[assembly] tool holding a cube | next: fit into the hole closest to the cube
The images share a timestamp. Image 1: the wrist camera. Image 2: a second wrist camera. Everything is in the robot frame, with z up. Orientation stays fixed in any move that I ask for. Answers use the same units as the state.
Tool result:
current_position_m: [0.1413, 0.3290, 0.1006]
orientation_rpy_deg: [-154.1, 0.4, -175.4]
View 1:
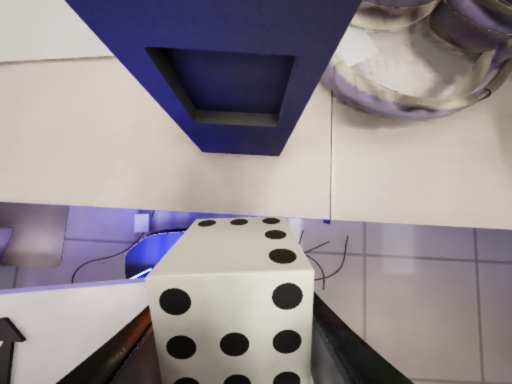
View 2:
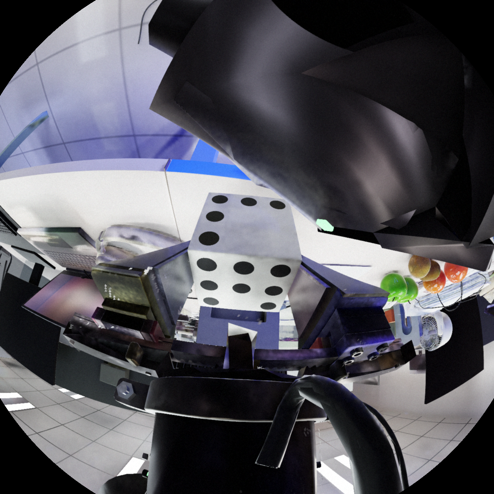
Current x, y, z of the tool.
[0.1413, 0.3290, 0.1006]
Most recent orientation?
[-154.1, 0.4, -175.4]
